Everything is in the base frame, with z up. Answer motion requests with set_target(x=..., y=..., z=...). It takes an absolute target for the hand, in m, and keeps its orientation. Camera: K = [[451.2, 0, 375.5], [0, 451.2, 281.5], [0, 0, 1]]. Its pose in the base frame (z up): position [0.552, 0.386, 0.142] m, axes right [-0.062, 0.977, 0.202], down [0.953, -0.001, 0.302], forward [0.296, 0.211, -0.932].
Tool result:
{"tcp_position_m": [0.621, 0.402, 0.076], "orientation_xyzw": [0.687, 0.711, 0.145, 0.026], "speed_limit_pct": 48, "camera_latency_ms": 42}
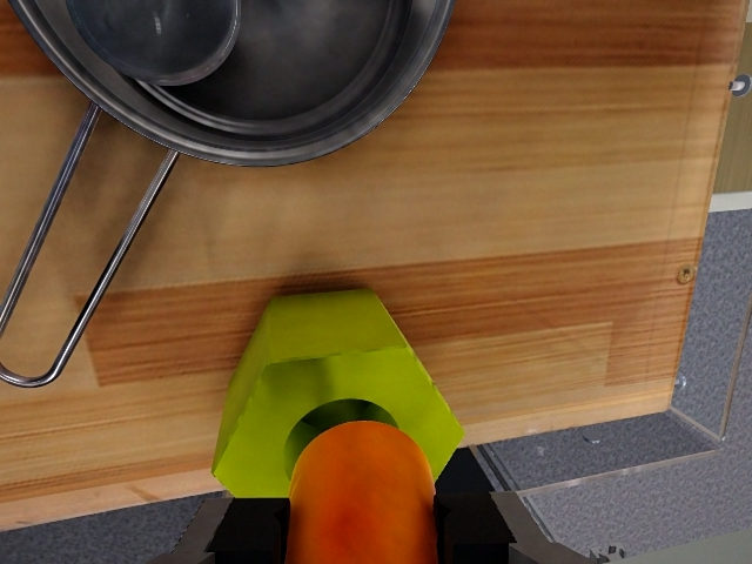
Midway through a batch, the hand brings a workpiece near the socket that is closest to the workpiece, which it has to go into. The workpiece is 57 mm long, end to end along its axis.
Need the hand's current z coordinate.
0.076
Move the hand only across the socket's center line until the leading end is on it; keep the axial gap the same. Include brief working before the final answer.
Now at [0.621, 0.402, 0.076]
Move by [0.006, -0.001, 0.000]
x: 0.621 + 0.006 = 0.627
y: 0.402 - 0.001 = 0.401
z: 0.076 + 0.000 = 0.076
Answer: set_target(x=0.627, y=0.401, z=0.076)
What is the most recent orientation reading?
[0.687, 0.711, 0.145, 0.026]
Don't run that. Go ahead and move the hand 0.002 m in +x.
set_target(x=0.623, y=0.402, z=0.076)
